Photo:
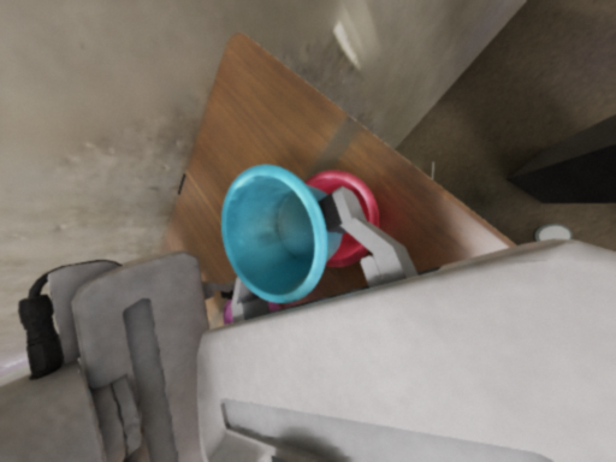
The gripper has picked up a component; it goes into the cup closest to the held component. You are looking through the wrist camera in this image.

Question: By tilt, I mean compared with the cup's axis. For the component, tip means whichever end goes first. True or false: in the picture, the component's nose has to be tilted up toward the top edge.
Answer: False
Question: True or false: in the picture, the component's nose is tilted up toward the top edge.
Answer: True
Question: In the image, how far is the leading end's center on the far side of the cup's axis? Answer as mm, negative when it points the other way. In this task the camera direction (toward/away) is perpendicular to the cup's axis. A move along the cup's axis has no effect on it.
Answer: +13.6
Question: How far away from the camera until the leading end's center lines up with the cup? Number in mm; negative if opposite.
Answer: -13.6
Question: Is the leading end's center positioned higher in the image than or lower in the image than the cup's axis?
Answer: lower
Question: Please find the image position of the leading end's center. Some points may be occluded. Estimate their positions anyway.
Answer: (307, 225)
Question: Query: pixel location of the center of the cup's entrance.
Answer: (327, 220)
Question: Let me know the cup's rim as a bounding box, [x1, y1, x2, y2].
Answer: [294, 177, 369, 260]
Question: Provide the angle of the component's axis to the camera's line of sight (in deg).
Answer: 33
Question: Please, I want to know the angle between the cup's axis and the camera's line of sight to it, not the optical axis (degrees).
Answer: 27
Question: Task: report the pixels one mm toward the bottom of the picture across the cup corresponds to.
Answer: 1.4
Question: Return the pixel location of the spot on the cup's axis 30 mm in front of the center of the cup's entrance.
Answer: (304, 223)
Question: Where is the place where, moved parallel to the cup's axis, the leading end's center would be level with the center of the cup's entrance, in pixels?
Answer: (312, 225)
